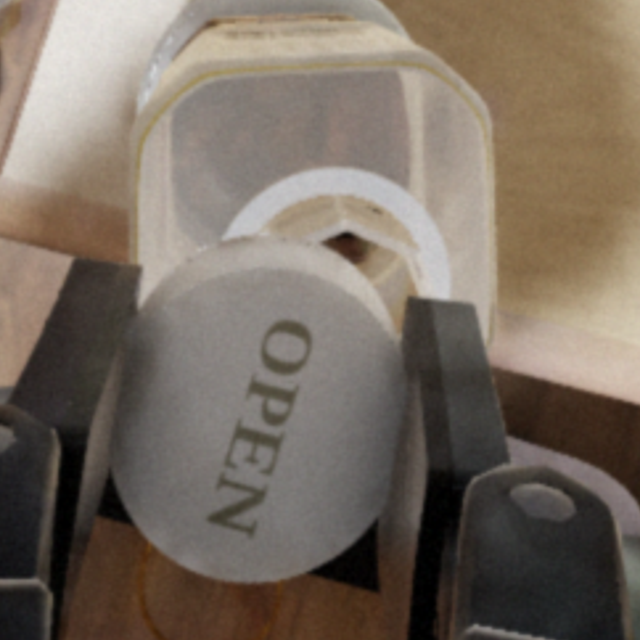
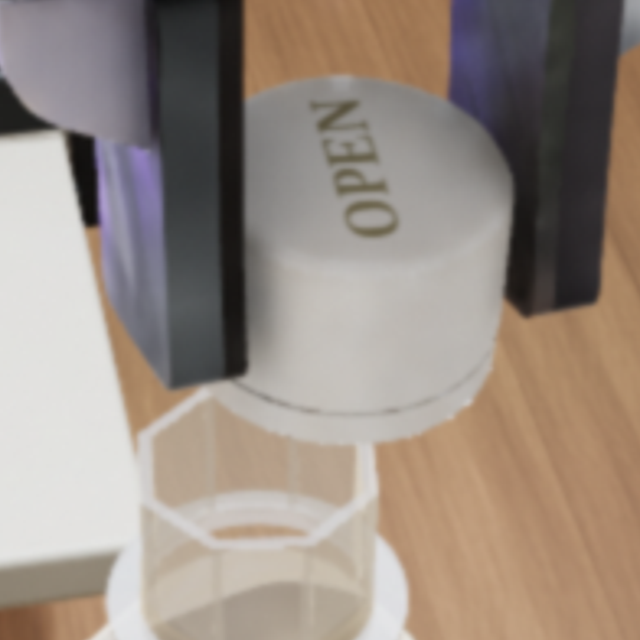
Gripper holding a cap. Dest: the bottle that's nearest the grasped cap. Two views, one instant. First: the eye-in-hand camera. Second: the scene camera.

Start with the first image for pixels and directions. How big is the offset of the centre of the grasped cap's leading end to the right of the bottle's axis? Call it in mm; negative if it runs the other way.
-10.2
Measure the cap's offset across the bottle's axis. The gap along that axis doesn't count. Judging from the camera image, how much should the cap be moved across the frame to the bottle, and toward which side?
10.2 mm toward the right
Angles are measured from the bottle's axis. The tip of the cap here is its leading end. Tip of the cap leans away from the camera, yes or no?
Yes
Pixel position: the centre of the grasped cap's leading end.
[260, 375]
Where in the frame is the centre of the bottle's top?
[342, 327]
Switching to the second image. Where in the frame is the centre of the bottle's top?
[257, 463]
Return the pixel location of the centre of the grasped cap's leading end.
[338, 336]
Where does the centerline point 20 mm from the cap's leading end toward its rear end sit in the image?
[354, 174]
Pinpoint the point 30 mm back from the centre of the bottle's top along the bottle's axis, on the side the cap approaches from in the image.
[256, 222]
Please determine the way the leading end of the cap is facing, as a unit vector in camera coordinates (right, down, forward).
[-0.06, 0.60, 0.79]
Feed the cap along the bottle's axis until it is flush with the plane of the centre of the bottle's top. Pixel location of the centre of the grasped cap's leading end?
[335, 422]
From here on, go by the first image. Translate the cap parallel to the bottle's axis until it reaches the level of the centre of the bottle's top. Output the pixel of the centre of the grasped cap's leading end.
[259, 346]
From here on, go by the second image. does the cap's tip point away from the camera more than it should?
yes
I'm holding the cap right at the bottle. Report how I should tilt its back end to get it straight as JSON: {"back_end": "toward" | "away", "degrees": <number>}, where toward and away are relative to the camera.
{"back_end": "away", "degrees": 3}
